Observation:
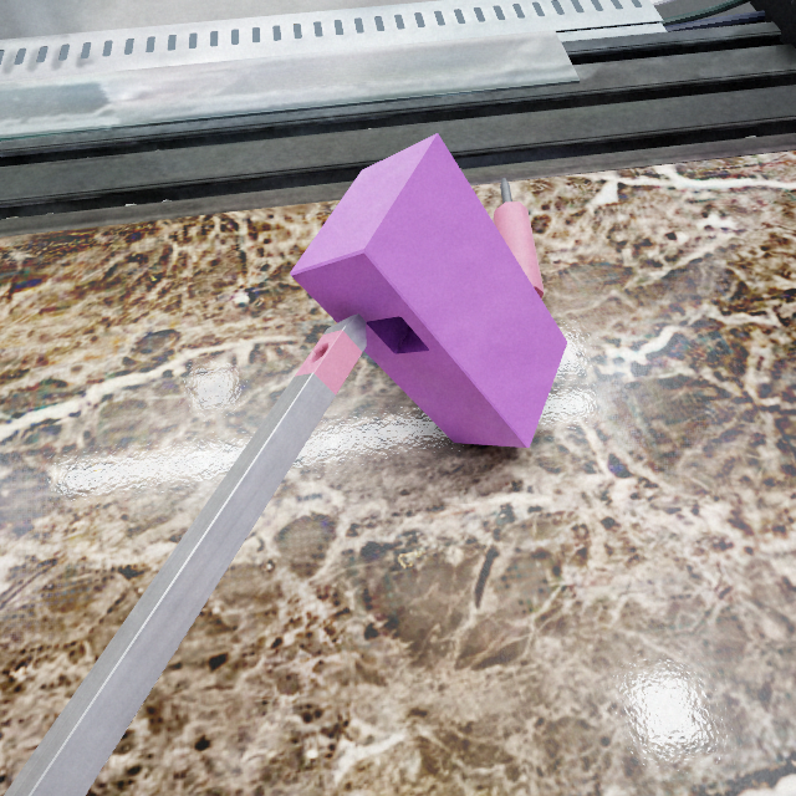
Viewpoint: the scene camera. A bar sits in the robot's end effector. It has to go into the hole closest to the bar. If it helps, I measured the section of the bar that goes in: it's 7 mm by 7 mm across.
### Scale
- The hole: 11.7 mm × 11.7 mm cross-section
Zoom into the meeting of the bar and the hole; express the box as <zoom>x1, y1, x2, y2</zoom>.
<zoom>250, 220, 490, 460</zoom>
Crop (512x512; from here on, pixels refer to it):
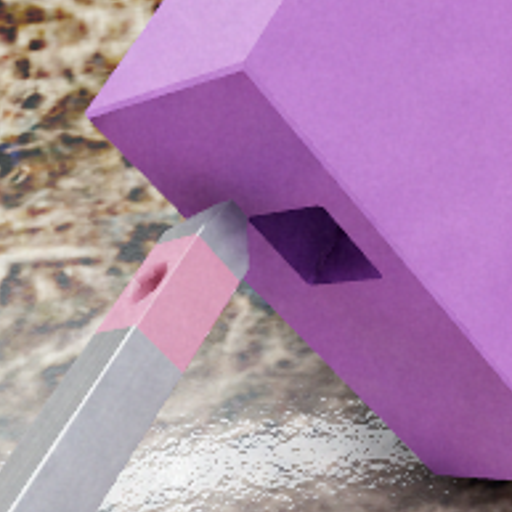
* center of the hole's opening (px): (314, 247)
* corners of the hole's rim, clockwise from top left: (245, 217), (321, 204), (385, 278), (308, 285)
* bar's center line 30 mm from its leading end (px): (83, 436)
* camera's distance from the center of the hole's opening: 12.1 cm
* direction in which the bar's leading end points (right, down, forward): [0.42, -0.76, 0.50]
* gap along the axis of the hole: 2.2 mm
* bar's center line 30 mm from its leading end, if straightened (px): (89, 451)
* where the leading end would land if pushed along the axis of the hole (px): (242, 193)
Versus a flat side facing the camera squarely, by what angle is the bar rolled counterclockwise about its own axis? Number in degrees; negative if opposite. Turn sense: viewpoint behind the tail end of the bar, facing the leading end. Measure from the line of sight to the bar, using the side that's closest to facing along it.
-25.8
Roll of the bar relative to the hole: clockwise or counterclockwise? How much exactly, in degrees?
counterclockwise, 2.2°
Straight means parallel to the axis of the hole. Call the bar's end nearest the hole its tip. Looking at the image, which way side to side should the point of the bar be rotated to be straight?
Left
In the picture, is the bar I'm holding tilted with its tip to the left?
No
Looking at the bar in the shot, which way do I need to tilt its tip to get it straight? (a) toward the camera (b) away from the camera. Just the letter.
a
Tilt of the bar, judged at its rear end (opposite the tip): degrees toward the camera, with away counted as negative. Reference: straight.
5.2°
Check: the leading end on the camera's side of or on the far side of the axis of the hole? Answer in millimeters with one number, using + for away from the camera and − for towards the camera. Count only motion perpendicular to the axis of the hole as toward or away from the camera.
-2.1
